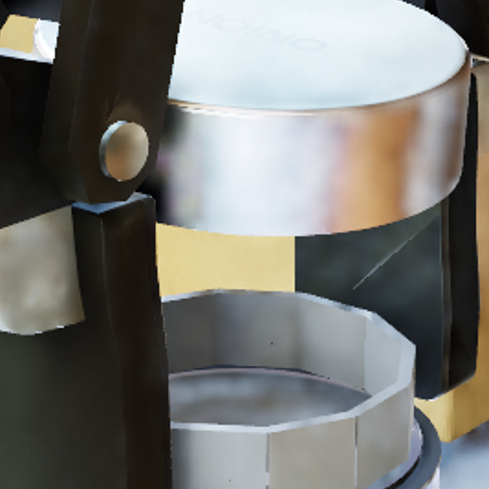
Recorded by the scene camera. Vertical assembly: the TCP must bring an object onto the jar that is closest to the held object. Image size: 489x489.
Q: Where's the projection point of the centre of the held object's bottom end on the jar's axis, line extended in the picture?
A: (241, 152)

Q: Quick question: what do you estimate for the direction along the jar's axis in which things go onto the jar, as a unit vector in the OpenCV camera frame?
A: [-0.05, 0.91, 0.41]

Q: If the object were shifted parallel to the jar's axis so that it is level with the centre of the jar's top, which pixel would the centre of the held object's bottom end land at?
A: (248, 356)

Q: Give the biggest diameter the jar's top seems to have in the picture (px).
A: 355 px

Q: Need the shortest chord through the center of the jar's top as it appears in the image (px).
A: 143 px

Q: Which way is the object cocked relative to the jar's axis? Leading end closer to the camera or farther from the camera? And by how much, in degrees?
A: farther, 2°

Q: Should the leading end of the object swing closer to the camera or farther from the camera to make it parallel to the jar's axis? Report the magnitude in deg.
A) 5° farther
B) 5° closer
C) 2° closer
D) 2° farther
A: C

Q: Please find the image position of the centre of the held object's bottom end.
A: (249, 152)

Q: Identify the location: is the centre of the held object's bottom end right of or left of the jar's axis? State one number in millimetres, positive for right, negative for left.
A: 0.8

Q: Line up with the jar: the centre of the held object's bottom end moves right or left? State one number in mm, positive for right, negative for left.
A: -0.8

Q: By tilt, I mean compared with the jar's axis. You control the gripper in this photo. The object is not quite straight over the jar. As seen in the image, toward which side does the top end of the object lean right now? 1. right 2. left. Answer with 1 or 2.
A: 1

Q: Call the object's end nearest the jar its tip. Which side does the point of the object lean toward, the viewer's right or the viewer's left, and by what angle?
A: The viewer's left, 3°

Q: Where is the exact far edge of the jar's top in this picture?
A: (241, 288)

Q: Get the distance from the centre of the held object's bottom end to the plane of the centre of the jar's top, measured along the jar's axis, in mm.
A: 22.7 mm

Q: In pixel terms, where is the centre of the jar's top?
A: (240, 355)
